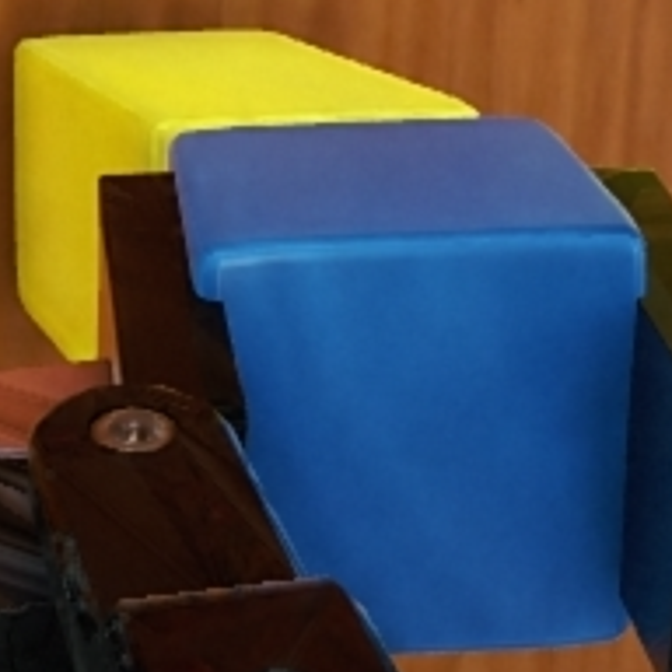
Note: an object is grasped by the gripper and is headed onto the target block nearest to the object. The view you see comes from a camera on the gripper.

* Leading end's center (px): x=353, y=300
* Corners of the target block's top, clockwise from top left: x=151, y=121, x=492, y=104, x=488, y=445, x=155, y=475
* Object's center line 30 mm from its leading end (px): x=418, y=451
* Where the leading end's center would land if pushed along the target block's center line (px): x=327, y=283
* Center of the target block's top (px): x=325, y=288
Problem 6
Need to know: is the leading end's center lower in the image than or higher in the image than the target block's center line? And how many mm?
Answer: 0 mm
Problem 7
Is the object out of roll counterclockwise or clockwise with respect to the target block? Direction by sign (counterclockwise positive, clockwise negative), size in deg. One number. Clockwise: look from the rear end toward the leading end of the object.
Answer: +1.2
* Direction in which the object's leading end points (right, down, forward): [-0.05, -0.24, 0.97]
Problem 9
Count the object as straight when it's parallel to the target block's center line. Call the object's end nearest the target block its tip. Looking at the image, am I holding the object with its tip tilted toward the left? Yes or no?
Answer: No
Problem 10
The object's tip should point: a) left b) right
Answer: a
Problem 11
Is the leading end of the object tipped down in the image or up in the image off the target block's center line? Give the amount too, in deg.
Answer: Up, 6.2 deg
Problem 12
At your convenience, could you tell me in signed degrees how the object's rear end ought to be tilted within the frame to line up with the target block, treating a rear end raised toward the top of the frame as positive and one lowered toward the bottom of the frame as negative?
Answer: +6.2°
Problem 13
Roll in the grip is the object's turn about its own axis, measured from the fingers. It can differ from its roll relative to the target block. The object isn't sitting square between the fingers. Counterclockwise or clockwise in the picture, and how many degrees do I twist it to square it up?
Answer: Clockwise, 1.8°
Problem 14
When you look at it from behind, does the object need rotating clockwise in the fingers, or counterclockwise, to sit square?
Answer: clockwise
